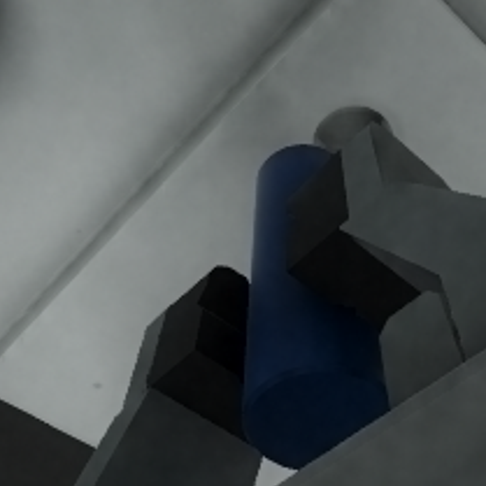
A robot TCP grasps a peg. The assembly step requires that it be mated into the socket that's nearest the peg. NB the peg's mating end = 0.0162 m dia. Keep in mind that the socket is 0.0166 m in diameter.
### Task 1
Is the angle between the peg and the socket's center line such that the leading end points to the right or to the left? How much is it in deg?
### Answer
0°
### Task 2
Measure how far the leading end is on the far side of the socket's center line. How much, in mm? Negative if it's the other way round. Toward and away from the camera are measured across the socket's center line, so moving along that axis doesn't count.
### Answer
-4.5
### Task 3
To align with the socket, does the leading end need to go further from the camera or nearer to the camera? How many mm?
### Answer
further, 4.5 mm
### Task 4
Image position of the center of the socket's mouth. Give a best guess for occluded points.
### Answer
[353, 143]
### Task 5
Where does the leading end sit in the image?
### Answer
[301, 184]
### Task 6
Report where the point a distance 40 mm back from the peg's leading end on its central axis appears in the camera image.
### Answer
[314, 355]
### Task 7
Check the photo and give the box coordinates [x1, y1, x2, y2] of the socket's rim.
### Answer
[313, 106, 393, 178]
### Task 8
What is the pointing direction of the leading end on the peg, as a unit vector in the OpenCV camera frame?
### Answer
[-0.01, -0.47, 0.88]
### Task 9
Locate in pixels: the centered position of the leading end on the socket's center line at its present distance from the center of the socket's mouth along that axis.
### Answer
[366, 195]
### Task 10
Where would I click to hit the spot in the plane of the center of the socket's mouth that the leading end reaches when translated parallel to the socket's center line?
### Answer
[298, 133]
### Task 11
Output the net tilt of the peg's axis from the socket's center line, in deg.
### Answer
0°
